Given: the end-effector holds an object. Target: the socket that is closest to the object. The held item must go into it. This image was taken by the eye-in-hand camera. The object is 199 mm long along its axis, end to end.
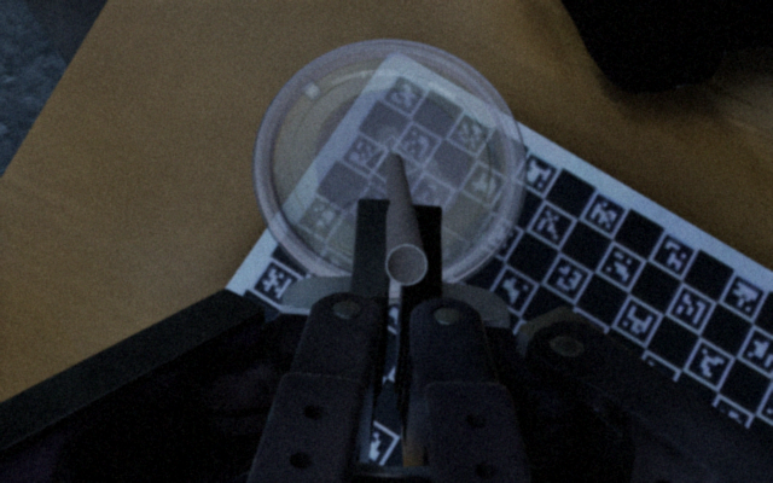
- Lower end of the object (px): (394, 160)
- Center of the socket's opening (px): (394, 159)
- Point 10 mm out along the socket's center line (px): (395, 149)
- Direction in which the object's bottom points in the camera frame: [0.00, -0.16, 0.99]
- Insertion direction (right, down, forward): [-0.04, 0.25, 0.97]
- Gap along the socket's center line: 1 mm
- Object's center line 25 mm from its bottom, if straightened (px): (398, 135)
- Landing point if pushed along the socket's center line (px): (394, 161)
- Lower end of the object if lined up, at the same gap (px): (394, 158)
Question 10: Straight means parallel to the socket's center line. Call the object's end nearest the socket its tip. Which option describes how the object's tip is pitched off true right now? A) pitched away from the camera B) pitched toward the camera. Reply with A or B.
A
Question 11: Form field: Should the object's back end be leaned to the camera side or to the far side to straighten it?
The back end should be leaned 24.3° to the far side.
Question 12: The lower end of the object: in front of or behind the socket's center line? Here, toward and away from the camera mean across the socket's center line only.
In front
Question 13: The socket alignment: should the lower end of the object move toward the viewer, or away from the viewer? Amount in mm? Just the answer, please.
Away, 1 mm
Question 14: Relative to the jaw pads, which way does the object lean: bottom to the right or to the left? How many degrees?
0.0°
